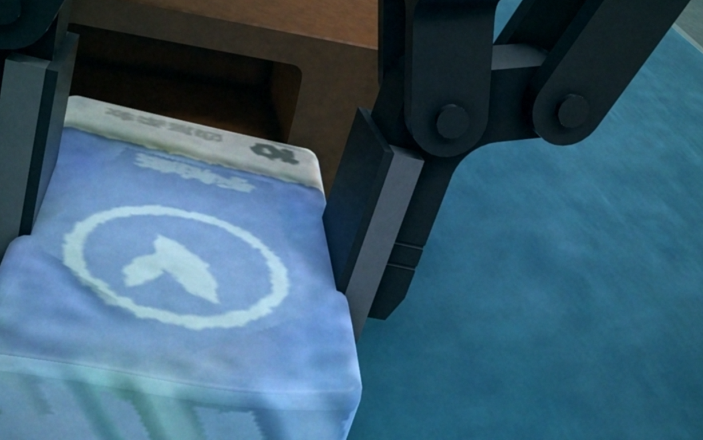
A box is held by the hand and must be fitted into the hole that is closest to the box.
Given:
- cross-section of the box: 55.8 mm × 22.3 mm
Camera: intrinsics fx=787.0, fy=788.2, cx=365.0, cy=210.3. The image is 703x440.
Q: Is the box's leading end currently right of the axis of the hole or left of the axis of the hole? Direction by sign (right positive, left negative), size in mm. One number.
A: 0.0
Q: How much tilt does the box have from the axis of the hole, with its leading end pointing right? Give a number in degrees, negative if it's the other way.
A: 6
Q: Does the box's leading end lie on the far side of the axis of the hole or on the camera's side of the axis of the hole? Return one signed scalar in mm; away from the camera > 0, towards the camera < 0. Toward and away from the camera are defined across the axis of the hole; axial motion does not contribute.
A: 0.2
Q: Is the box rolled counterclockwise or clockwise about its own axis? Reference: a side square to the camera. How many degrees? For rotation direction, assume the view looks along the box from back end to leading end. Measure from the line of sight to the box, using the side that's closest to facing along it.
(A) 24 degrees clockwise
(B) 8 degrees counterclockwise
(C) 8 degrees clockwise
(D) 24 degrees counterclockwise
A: C
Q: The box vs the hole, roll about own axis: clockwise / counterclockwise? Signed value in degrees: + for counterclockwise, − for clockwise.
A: -1
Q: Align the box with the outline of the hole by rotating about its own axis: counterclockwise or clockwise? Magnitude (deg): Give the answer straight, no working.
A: 1 degree counterclockwise
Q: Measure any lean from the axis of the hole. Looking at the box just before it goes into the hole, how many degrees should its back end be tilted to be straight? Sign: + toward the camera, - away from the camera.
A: -11°
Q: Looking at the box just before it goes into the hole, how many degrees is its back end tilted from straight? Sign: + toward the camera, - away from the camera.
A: +11°
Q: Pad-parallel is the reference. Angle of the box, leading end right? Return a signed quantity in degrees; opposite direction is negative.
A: 0
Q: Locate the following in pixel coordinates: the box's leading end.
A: [190, 163]
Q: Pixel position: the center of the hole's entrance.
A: [179, 92]
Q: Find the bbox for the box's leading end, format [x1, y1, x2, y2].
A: [60, 93, 314, 224]
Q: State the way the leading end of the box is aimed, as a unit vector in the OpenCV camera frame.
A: [-0.14, -0.54, 0.83]
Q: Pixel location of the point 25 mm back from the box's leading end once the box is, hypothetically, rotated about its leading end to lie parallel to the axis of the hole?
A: [202, 245]
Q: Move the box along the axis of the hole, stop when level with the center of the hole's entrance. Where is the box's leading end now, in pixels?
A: [179, 93]
